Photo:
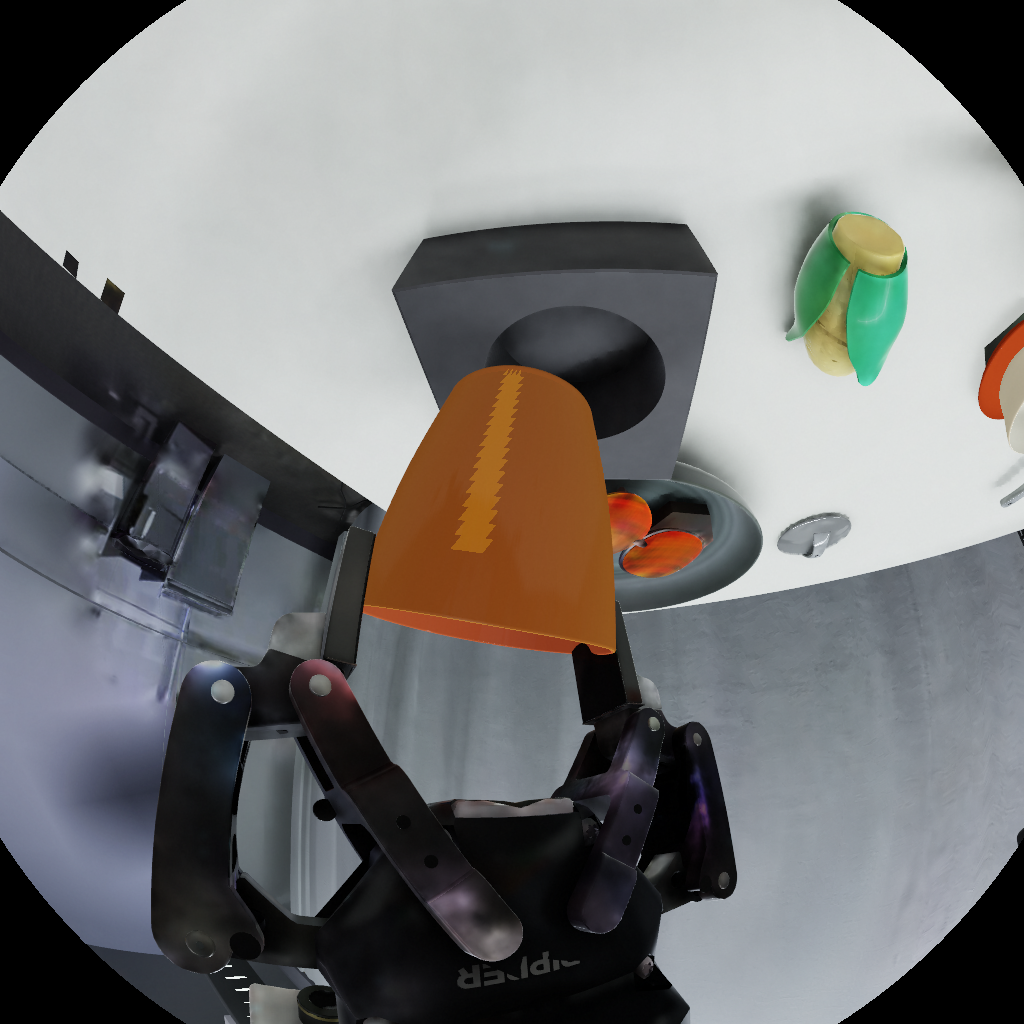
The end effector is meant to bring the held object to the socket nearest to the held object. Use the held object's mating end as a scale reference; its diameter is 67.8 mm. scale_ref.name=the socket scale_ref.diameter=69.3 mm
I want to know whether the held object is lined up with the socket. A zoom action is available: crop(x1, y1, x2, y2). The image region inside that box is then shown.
crop(220, 210, 770, 760)
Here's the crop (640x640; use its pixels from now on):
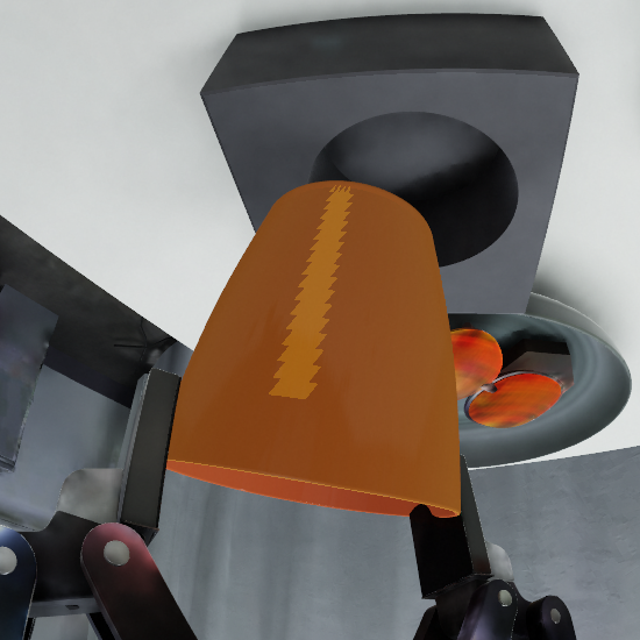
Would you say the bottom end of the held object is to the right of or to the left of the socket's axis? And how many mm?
Left, 19.3 mm
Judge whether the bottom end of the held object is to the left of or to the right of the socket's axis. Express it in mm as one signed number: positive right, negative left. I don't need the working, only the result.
-19.3
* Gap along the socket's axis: 13.9 mm
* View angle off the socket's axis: 42 degrees
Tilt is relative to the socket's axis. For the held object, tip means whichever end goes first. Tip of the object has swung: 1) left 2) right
2
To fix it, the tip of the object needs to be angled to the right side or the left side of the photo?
It needs to be angled to the left side.
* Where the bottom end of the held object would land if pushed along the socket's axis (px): [353, 203]
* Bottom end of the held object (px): [349, 233]
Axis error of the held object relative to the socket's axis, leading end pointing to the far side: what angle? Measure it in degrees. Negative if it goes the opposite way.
-8
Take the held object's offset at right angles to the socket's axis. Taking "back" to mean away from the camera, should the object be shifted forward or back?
forward
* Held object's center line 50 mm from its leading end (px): [323, 387]
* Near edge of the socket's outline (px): [422, 111]
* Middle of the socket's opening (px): [412, 201]
